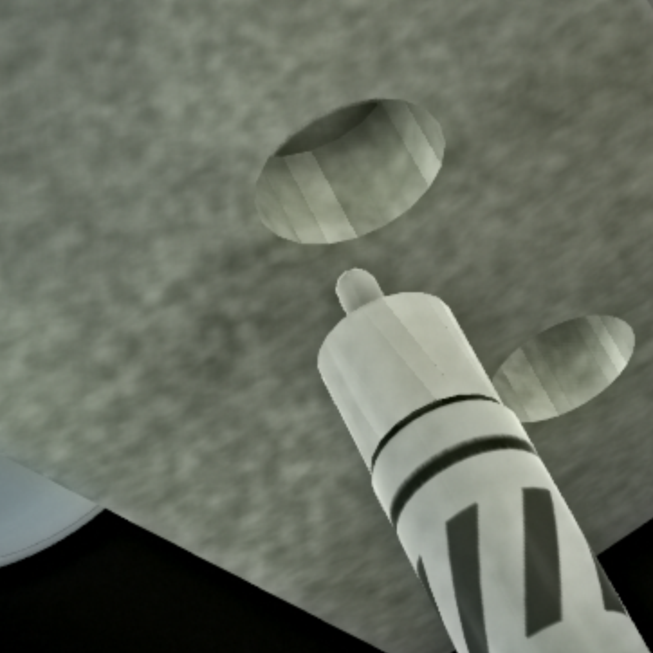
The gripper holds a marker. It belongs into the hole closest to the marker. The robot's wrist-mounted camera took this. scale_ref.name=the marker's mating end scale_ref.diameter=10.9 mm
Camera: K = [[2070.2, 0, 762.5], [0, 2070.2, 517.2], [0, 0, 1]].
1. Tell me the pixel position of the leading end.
(349,274)

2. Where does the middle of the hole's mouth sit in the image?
(351,173)

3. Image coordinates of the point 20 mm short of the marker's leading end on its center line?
(453,467)

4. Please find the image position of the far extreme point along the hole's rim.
(379,228)

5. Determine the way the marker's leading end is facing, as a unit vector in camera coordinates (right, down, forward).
[-0.47, -0.76, 0.44]

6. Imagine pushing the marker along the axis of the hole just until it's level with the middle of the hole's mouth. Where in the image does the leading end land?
(313,206)

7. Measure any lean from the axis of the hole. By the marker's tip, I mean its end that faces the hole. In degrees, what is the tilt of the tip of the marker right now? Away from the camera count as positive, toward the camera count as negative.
+2°

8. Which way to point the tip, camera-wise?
Toward the camera.

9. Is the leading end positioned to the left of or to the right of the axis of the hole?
left

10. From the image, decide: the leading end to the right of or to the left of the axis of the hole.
left

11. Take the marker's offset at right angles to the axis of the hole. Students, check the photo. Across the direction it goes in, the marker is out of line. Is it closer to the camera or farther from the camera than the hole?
Farther

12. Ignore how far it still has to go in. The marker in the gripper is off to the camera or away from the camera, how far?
Away from the camera, 1.5 mm.
